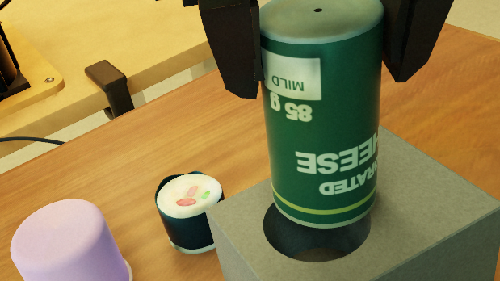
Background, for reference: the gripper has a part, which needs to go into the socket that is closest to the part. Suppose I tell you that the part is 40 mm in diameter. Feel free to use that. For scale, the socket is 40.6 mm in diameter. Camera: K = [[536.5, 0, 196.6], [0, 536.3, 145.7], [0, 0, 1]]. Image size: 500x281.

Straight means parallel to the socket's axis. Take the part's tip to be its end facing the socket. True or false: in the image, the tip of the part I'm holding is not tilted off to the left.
False

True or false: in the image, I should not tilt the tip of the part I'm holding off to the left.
True

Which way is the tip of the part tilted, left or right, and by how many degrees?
Left, 2.7 degrees

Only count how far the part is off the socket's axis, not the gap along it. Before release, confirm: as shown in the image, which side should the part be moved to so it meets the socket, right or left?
Left

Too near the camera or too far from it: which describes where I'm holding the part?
Too far from it.

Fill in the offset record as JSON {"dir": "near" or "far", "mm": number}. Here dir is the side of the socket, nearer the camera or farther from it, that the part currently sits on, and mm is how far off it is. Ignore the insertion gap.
{"dir": "far", "mm": 12.7}
